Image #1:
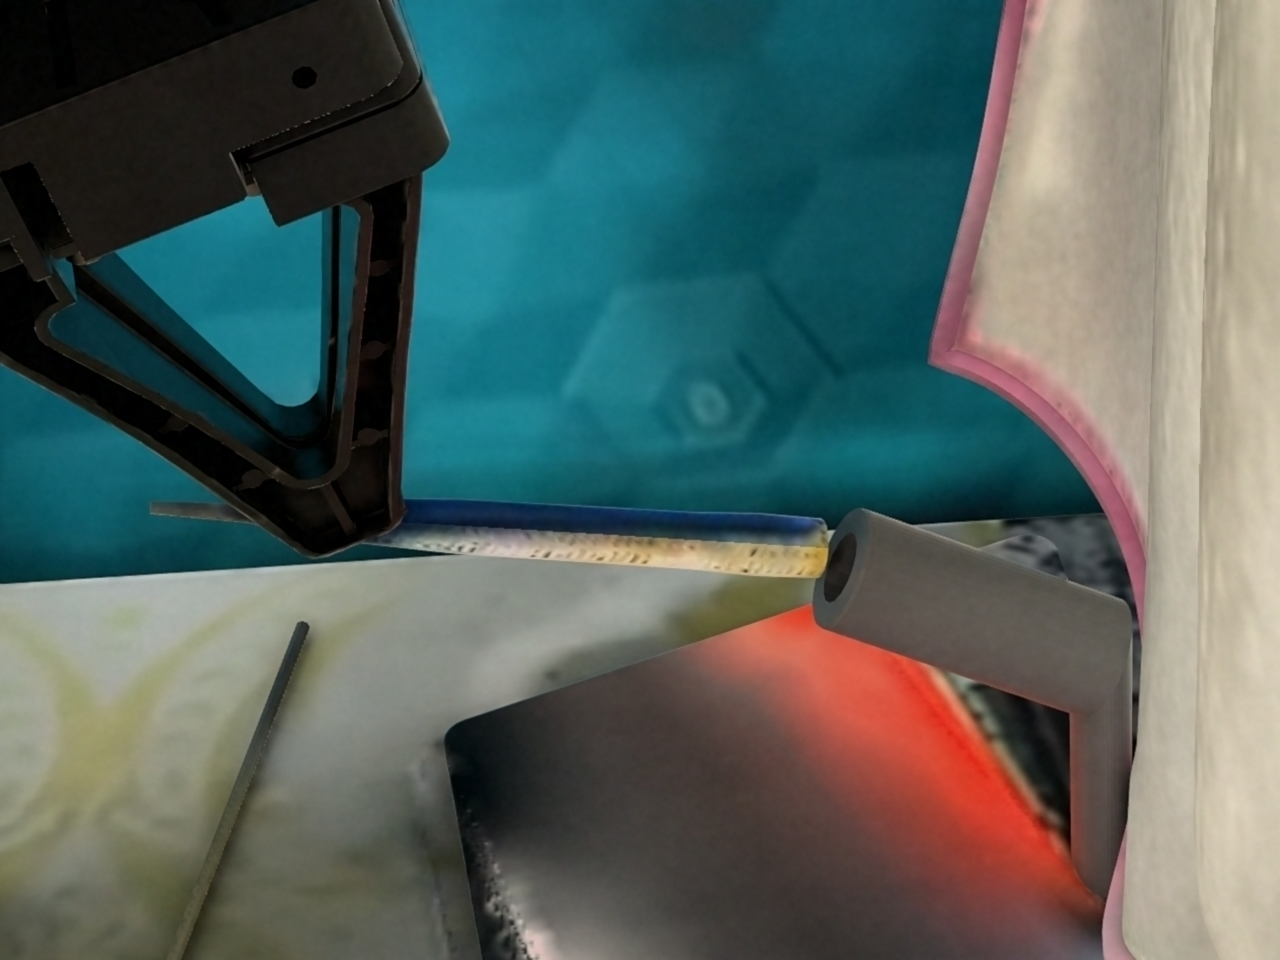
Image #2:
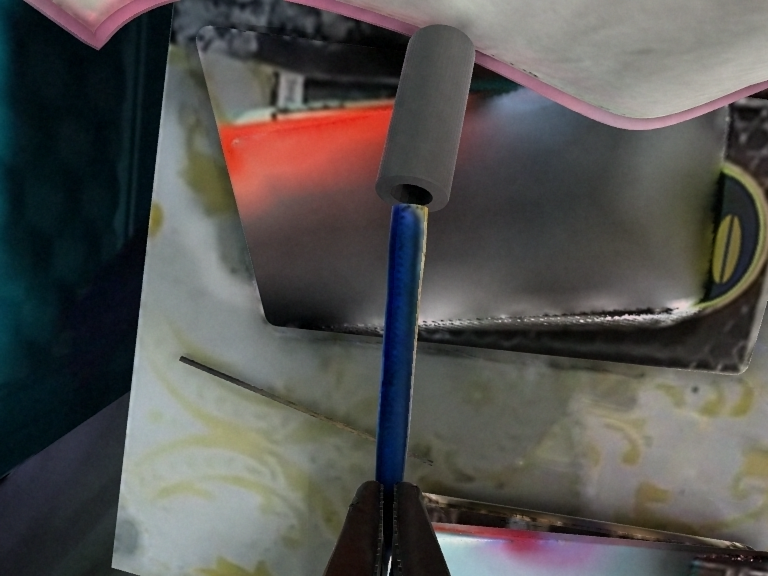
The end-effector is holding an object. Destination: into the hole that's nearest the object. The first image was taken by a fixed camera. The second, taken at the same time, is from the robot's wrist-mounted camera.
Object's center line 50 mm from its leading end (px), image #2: [392, 436]

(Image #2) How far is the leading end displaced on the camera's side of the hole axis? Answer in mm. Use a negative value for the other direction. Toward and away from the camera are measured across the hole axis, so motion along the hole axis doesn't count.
+2
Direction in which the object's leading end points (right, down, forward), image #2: [0.08, -1.00, 0.04]
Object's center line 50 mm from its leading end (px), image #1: [453, 525]
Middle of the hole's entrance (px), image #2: [411, 195]

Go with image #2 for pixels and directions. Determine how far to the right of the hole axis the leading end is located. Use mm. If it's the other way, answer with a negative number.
0
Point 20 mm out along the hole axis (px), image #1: [705, 521]
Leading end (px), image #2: [410, 208]
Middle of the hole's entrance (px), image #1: [840, 567]
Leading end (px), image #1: [819, 548]

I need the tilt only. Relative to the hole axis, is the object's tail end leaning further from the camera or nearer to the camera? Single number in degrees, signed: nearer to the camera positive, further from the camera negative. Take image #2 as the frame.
-13

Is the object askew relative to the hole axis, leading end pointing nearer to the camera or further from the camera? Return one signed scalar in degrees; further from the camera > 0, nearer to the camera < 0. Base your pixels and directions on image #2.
-13

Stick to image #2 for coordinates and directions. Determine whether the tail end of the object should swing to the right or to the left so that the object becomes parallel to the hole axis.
Left

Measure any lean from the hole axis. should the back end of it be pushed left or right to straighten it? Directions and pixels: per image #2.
left
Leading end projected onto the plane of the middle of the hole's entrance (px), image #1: [846, 557]
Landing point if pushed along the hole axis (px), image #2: [413, 191]
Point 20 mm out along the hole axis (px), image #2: [394, 277]

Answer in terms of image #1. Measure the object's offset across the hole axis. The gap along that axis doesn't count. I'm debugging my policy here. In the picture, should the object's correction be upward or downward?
Downward

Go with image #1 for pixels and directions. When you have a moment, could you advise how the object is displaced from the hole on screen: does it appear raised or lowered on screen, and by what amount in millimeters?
Raised, 2 mm

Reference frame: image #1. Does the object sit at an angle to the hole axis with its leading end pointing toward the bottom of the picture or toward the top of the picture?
Up

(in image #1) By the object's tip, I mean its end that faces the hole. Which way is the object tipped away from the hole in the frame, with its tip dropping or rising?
rising
